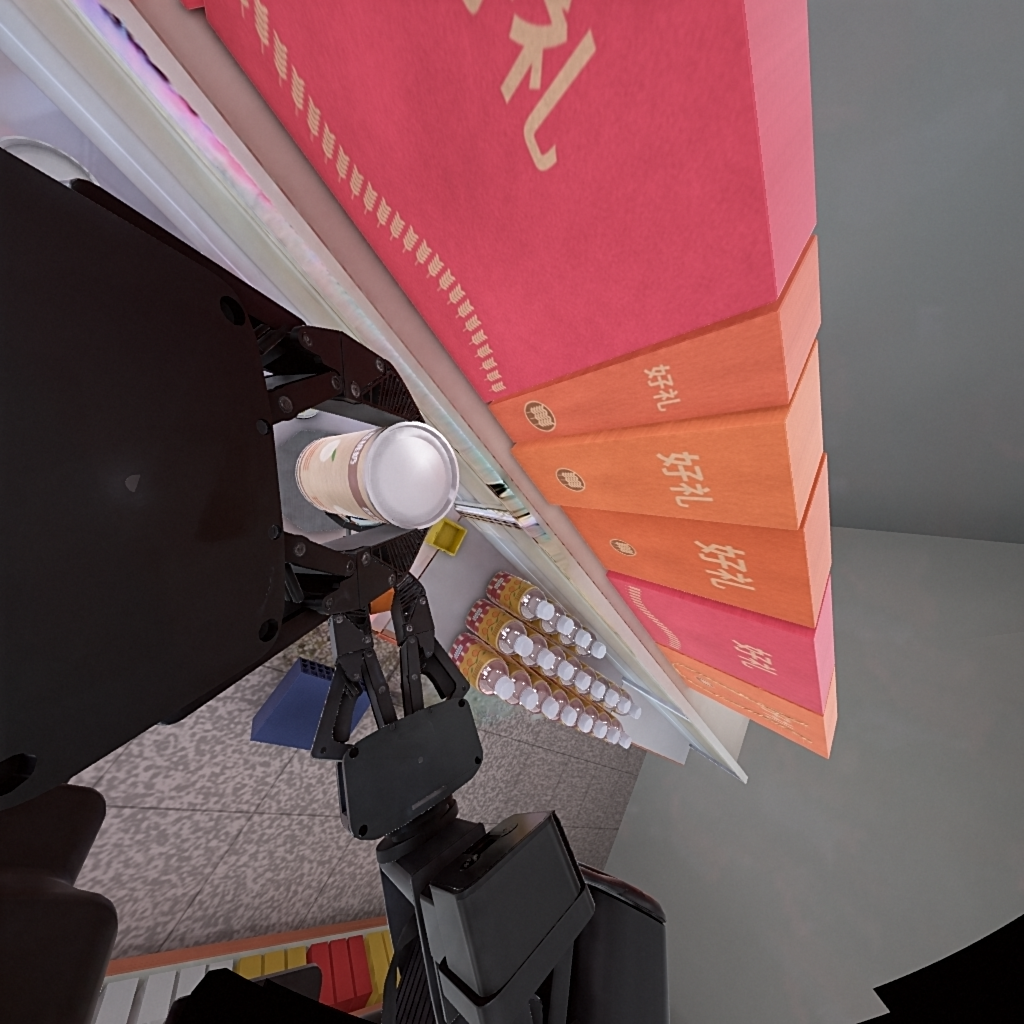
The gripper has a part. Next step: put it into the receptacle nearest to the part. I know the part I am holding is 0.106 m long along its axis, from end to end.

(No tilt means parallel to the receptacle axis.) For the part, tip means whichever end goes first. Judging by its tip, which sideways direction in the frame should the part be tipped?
Right
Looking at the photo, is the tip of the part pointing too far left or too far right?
It's pointing too far left.
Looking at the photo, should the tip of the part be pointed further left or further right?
It should be pointed further right.
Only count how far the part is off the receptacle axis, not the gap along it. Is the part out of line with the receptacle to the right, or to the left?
left
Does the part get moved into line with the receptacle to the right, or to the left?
right
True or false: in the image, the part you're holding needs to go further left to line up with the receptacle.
False
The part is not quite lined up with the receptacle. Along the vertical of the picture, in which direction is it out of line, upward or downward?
Upward
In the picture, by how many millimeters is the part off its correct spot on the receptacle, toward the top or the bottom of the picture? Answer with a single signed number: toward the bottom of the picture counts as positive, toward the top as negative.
-11 mm
